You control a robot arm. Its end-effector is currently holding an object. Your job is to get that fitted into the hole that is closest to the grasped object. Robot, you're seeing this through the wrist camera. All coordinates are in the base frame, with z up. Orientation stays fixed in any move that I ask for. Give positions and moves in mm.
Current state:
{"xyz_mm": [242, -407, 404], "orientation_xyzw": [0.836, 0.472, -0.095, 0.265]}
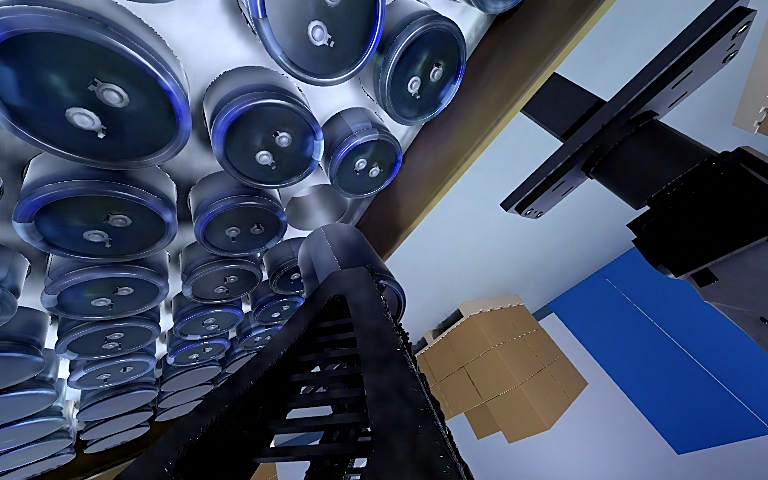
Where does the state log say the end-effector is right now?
[242, -407, 404]
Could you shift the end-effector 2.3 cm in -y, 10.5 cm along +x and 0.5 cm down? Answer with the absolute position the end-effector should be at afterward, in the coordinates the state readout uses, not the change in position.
[347, -430, 399]
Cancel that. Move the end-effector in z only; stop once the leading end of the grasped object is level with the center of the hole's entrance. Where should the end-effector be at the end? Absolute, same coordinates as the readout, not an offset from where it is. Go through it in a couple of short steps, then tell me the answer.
Now at [242, -407, 404]
Move by [0, 0, -34]
x: 242 + 0 = 242
y: -407 + 0 = -407
z: 404 - 34 = 370
Final answer: [242, -407, 370]
